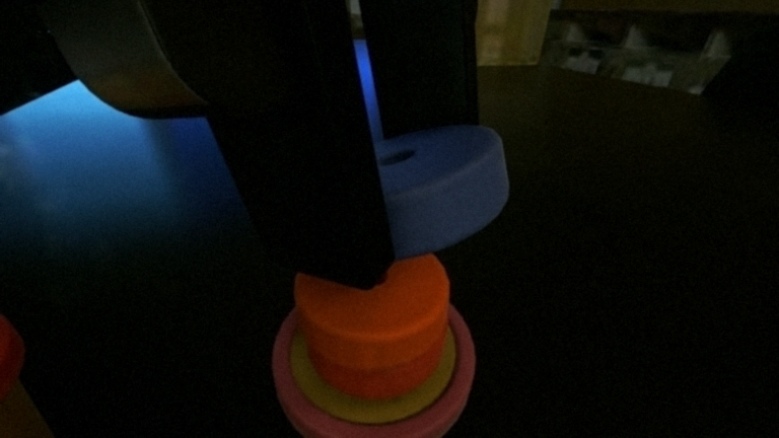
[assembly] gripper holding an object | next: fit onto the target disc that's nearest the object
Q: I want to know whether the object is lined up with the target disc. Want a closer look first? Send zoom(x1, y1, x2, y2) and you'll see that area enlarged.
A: zoom(230, 68, 600, 438)
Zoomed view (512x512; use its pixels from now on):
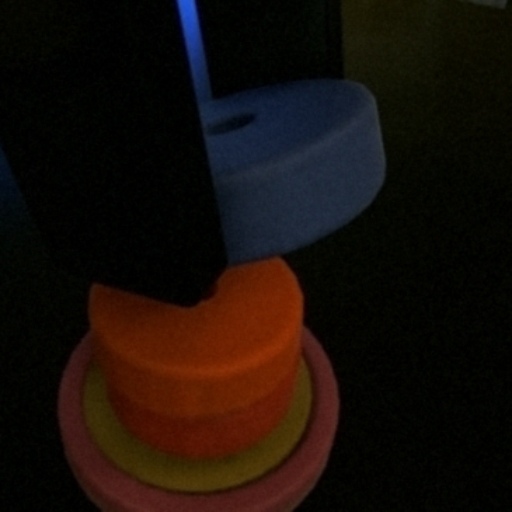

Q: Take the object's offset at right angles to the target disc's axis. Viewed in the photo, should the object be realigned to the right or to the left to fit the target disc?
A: Left
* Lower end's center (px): (250, 196)
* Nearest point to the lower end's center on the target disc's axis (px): (199, 179)

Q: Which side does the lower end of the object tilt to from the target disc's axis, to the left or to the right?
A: Right

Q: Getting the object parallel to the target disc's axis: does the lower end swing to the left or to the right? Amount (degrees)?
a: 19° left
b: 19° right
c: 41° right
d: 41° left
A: a
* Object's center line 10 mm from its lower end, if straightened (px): (256, 130)

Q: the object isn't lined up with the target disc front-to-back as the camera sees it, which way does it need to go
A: back, away from the camera
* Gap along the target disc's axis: 21 mm

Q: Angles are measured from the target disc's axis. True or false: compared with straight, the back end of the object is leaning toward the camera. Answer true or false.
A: false

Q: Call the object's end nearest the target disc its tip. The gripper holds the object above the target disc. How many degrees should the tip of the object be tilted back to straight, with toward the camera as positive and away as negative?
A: -5°
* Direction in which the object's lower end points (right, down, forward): [0.29, 0.86, 0.41]
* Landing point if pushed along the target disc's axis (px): (241, 306)
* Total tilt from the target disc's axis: 20°
